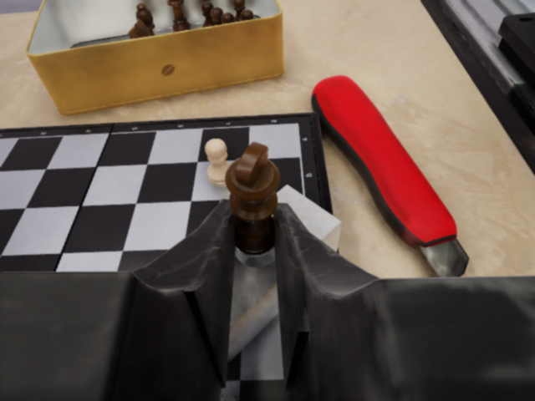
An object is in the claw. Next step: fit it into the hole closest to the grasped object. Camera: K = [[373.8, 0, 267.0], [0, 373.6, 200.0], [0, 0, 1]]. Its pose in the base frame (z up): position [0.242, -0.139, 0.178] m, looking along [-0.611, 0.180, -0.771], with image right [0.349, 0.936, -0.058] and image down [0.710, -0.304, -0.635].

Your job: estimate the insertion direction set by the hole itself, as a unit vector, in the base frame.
[0.00, 0.00, -1.00]
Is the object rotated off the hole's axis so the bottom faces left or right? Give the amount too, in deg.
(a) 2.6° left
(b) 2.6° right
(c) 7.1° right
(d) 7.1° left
a
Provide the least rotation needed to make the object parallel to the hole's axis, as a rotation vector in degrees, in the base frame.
[1, -9, 0]
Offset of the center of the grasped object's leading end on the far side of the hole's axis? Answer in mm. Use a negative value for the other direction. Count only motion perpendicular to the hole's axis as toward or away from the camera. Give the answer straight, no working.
0.7
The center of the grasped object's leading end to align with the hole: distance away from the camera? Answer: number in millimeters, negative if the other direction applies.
-0.7
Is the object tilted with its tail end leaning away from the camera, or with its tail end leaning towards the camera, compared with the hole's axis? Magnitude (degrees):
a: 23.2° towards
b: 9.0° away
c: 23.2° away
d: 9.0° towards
d
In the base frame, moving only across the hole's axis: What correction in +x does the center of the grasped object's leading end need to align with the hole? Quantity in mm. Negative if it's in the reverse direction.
0.8
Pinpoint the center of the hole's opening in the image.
(257, 246)
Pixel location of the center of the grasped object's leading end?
(255, 238)
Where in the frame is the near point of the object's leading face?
(257, 258)
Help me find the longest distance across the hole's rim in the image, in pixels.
47
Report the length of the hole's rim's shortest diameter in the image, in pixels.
40
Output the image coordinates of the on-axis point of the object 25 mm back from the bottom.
(253, 207)
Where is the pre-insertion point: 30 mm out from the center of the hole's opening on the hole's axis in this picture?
(251, 201)
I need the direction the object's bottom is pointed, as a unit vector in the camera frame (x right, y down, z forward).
[-0.01, 0.51, 0.86]
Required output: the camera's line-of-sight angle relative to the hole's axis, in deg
32.8
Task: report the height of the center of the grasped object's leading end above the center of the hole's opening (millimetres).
5.5
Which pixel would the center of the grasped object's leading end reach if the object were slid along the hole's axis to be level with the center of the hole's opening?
(256, 245)
